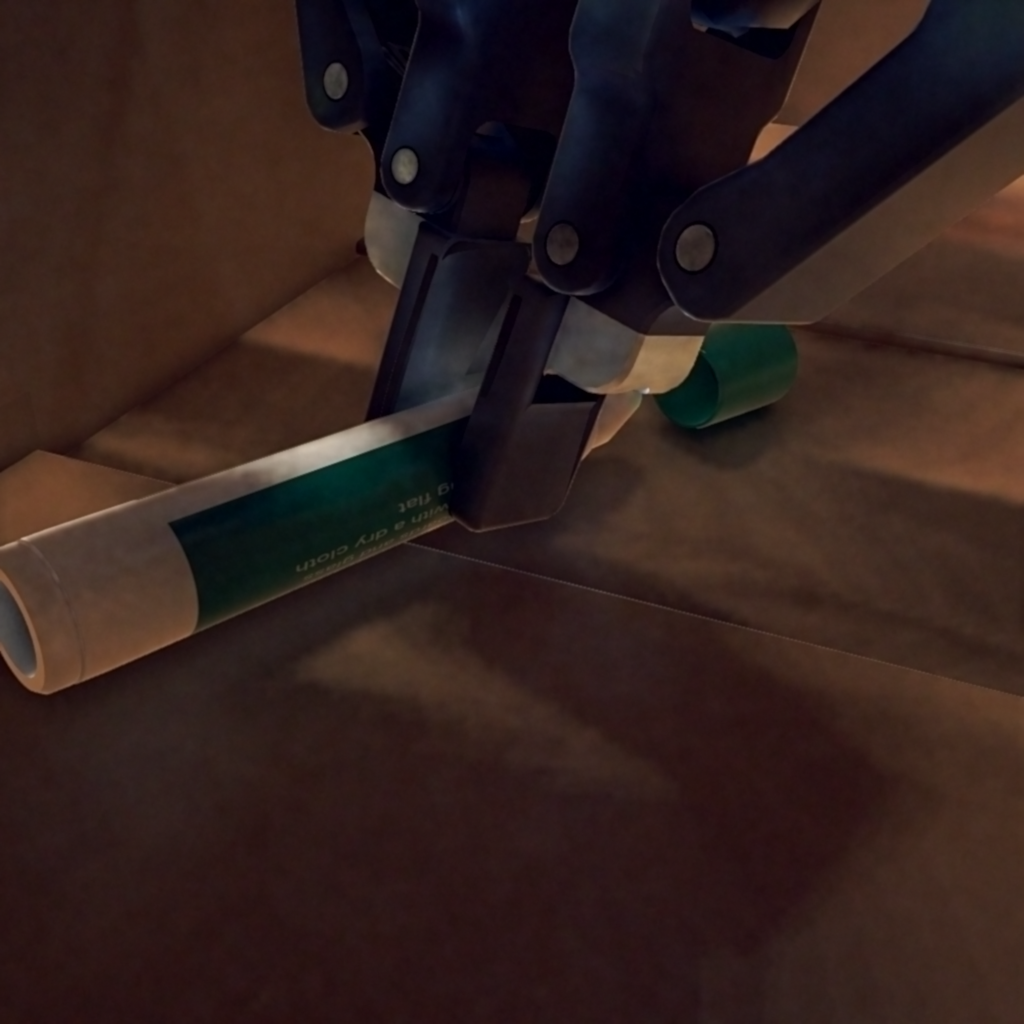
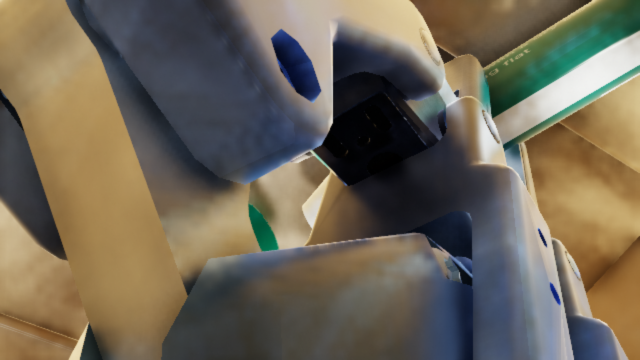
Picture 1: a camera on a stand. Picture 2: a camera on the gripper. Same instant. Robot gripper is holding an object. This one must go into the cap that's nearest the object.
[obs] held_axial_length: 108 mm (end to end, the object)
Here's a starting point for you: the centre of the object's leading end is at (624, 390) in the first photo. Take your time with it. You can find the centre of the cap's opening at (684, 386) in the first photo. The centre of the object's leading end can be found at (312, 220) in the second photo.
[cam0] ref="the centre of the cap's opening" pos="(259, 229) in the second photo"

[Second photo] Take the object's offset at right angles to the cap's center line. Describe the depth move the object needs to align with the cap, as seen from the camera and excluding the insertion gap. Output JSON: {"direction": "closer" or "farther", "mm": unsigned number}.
{"direction": "closer", "mm": 1.8}
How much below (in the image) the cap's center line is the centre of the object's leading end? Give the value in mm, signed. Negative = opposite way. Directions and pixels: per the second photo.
4.6
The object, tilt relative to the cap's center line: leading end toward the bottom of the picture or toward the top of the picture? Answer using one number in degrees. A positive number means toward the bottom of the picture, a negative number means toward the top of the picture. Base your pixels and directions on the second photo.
-1
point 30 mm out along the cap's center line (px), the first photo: (574, 433)
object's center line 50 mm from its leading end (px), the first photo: (407, 473)
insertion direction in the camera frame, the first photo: [0.69, -0.33, 0.64]
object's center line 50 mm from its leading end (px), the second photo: (505, 103)
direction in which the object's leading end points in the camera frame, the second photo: [-0.83, 0.51, 0.22]
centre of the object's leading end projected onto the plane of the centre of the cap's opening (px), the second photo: (272, 244)
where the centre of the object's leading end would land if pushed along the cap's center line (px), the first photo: (663, 374)
